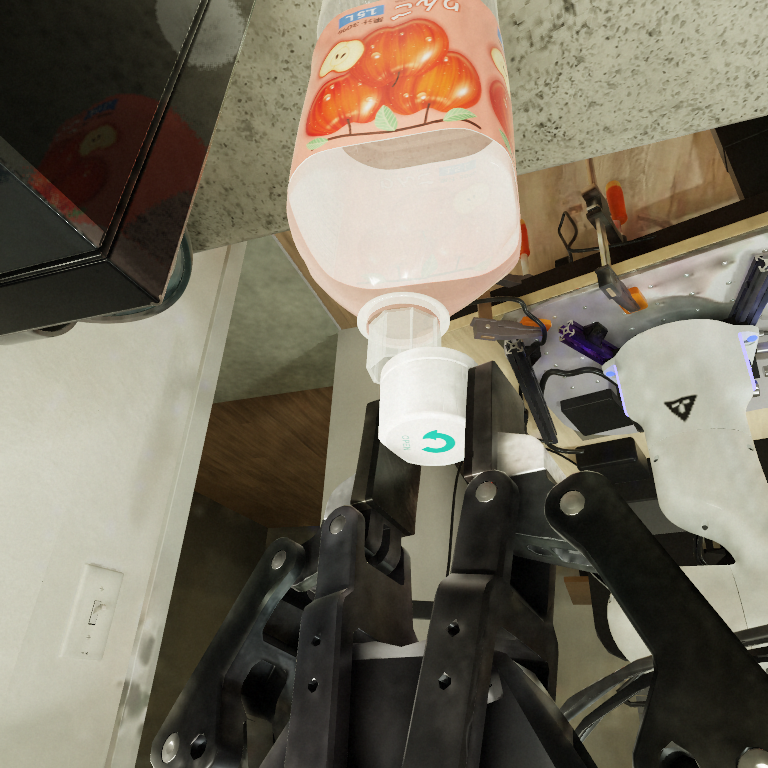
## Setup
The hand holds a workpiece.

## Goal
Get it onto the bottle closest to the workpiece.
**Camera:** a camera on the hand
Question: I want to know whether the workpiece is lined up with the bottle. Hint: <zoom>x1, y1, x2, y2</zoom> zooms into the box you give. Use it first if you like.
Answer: <zoom>320, 220, 540, 440</zoom>
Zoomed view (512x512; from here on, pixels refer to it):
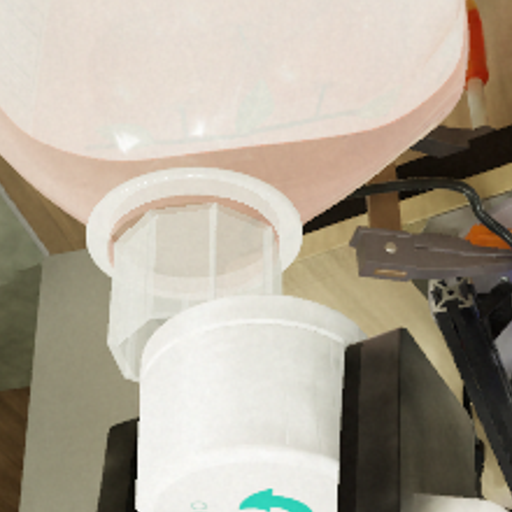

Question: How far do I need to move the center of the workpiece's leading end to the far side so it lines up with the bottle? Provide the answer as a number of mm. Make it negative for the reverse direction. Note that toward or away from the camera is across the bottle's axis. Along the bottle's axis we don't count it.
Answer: 10.7

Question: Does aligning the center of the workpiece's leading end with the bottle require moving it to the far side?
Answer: Yes

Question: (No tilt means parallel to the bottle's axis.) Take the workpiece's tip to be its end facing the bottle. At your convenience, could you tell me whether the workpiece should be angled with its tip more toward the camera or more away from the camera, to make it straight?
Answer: Toward

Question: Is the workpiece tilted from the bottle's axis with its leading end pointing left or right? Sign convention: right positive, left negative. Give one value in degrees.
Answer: 1

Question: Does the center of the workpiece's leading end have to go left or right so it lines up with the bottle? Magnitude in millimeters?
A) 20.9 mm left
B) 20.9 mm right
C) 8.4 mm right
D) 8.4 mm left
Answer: D

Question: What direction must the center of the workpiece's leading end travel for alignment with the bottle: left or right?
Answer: Left
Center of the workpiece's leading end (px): (257, 367)
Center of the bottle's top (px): (196, 354)
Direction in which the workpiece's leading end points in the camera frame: [0.06, -0.80, 0.59]
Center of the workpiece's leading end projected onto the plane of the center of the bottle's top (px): (257, 315)
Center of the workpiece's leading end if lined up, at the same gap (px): (195, 404)
